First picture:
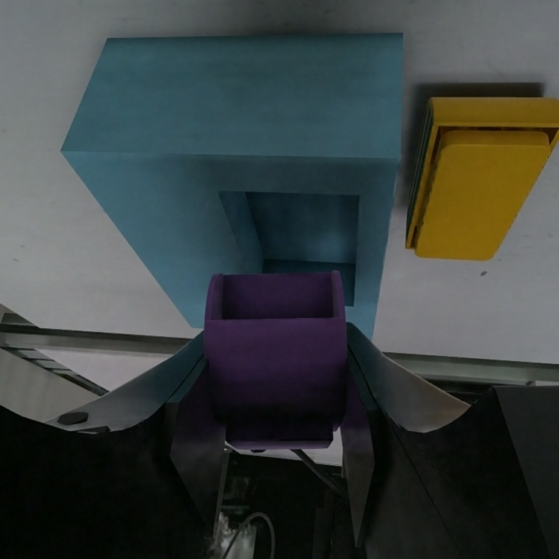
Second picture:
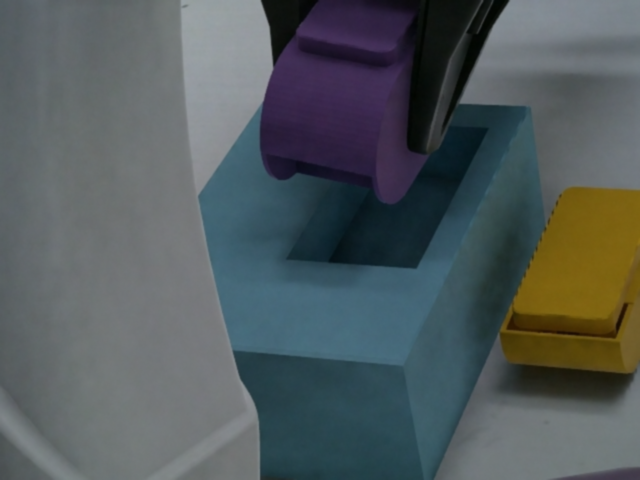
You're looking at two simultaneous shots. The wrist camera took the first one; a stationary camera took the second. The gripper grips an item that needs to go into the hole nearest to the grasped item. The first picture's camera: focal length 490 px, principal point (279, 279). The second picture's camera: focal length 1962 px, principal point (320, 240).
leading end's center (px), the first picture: (279, 294)
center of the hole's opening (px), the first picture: (297, 258)
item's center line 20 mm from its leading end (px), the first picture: (280, 360)
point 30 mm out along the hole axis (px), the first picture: (285, 350)
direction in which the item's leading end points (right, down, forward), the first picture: [-0.01, -0.92, 0.40]
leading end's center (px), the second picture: (370, 149)
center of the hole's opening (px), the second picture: (390, 191)
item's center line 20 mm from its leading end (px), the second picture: (366, 88)
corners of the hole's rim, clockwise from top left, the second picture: (368, 122), (489, 127), (416, 268), (285, 259)
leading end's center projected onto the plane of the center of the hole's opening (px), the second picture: (377, 189)
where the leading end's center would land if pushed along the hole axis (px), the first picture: (284, 257)

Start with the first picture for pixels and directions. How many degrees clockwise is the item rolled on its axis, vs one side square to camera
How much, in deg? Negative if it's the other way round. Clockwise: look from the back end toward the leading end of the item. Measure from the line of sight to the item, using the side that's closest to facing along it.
-2.1

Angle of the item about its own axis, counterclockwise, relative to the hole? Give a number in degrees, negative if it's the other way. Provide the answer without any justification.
-4.5

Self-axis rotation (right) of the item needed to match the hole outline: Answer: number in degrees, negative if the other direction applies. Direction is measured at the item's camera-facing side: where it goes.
-4.5

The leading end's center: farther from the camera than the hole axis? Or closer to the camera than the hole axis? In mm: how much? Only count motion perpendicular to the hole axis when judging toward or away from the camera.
0 mm

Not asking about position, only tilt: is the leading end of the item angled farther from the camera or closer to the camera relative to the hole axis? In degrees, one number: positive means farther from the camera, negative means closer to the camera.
-2.8

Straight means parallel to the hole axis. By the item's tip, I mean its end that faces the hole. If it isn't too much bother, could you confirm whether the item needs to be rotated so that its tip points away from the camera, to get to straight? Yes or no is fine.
Yes

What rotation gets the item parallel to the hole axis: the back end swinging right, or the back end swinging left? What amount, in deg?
7.8° left

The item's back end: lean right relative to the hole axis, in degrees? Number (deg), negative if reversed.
7.8

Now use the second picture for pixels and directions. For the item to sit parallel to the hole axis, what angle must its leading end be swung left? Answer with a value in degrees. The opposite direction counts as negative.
-5.0

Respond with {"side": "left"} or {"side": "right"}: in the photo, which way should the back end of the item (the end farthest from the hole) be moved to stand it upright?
{"side": "left"}

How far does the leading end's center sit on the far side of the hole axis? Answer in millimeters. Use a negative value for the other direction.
2

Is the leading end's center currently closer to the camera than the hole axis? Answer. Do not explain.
no

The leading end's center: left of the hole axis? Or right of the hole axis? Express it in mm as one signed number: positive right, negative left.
-3

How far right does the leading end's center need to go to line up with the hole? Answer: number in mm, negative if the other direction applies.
3
